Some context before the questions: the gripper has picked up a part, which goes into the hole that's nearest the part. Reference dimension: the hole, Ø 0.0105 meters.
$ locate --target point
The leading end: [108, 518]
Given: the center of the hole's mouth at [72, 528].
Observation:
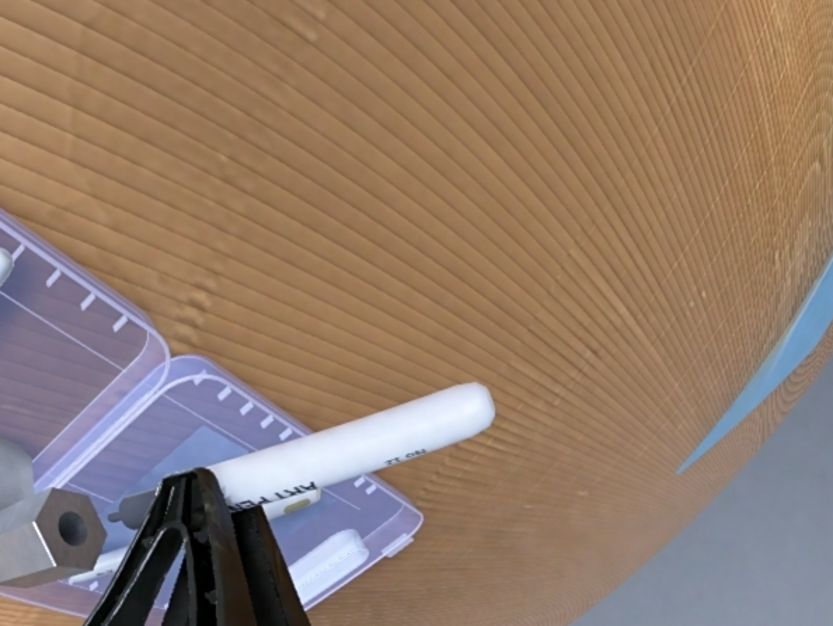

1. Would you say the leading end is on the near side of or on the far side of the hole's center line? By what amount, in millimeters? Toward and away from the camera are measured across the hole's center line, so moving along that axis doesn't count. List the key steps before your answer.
Leading end at [108, 518], hole at [72, 528]
Gap along the axis ≈ 13.3 mm
Pushed straight in, it lands at [78, 529]
Its miss has a component of 5.2 px to the far side
Scale that way ≈ 2.6 px/mm
Offset = 5.2 / 2.6 = 2.0 mm
So: 2.0 mm to the far side
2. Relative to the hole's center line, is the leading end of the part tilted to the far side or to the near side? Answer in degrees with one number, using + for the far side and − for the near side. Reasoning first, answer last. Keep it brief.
If it were straight, the part would be seen about 45° from end-on
It's seen about 41° from end-on
Its rear end leans 45 - 41 = 4° to the near side, so its leading end points to the far side
So: 4
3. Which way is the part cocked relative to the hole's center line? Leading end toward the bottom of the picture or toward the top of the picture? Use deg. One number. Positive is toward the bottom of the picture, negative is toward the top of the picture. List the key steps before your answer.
Leading end at [108, 518]
50 mm back along its center line: [258, 480]
If it were straight, that would be at [258, 458]
The difference has a component of 20.7 px toward the bottom of the picture
At about 4.55 px/mm, that's 20.7 / 4.55 = 4.5 mm
Its rear end leans asin(4.5 / 50) = 5° that way, so its leading end points toward the top of the picture
So: -5
